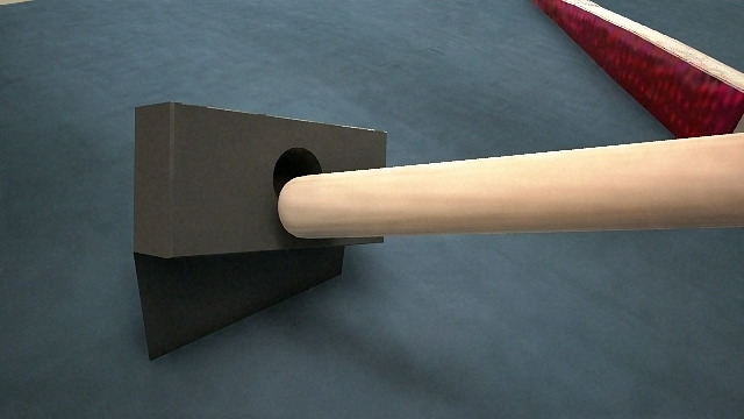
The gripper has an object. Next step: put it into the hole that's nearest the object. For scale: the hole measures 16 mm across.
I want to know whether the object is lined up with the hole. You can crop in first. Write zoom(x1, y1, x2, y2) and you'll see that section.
zoom(170, 100, 440, 370)
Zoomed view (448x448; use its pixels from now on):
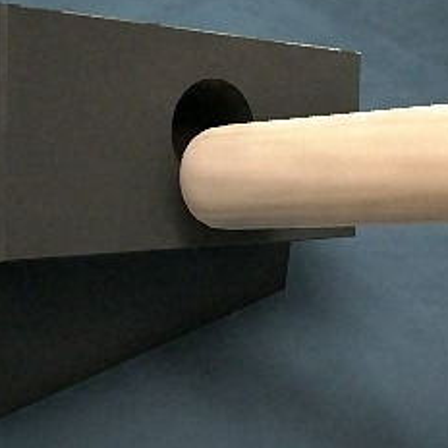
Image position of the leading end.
(207,178)
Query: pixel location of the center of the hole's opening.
(214,131)
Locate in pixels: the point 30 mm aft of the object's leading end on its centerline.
(387,167)
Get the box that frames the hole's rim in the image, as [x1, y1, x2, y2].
[171, 78, 254, 184]
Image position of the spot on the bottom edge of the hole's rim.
(212,185)
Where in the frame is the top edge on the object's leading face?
(205,130)
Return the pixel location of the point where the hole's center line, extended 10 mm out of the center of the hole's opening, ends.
(260,132)
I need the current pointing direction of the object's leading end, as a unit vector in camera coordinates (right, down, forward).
[-0.84, 0.05, 0.54]
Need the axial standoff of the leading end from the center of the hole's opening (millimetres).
2.5 mm
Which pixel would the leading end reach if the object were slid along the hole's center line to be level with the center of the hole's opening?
(196,178)
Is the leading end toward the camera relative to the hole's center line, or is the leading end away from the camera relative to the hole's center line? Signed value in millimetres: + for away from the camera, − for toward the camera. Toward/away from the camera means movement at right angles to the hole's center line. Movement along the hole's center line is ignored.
-3.1
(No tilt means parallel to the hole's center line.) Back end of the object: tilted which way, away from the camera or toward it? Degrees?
Away from the camera, 9°
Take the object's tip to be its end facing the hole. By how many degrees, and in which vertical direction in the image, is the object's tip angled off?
5° down
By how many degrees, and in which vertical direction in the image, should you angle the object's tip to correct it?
5° up
